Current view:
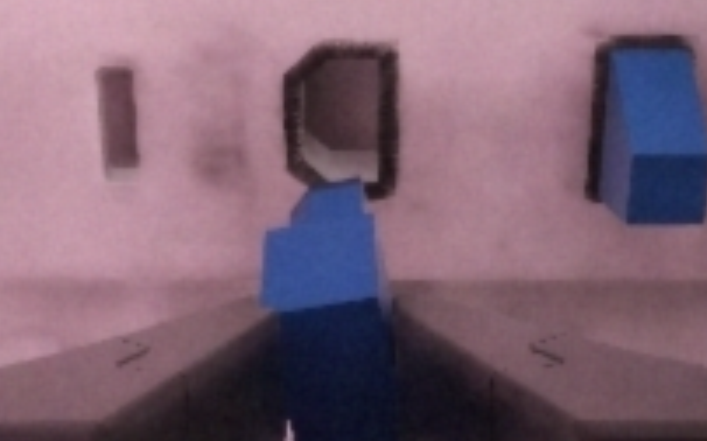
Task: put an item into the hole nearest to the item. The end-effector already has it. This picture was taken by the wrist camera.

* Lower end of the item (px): [338, 247]
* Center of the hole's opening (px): [341, 122]
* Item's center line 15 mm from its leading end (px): [339, 328]
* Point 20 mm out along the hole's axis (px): [343, 209]
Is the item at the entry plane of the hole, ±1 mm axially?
No
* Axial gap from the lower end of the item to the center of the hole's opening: 22.1 mm
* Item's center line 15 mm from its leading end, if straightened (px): [339, 330]
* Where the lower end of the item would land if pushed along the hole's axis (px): [336, 148]
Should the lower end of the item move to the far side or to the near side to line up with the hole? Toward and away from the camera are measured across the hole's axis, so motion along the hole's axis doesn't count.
Near side
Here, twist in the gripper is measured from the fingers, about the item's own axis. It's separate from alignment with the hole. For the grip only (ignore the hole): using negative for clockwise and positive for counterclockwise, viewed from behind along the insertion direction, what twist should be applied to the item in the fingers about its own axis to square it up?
-11°
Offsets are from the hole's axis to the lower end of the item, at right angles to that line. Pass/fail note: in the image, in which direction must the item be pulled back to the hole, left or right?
Right
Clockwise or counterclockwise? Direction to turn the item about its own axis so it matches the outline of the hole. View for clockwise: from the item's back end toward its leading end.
Clockwise
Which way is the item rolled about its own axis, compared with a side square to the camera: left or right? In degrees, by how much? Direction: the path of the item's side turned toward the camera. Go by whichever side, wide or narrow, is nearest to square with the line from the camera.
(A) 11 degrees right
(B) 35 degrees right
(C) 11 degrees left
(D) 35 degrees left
C
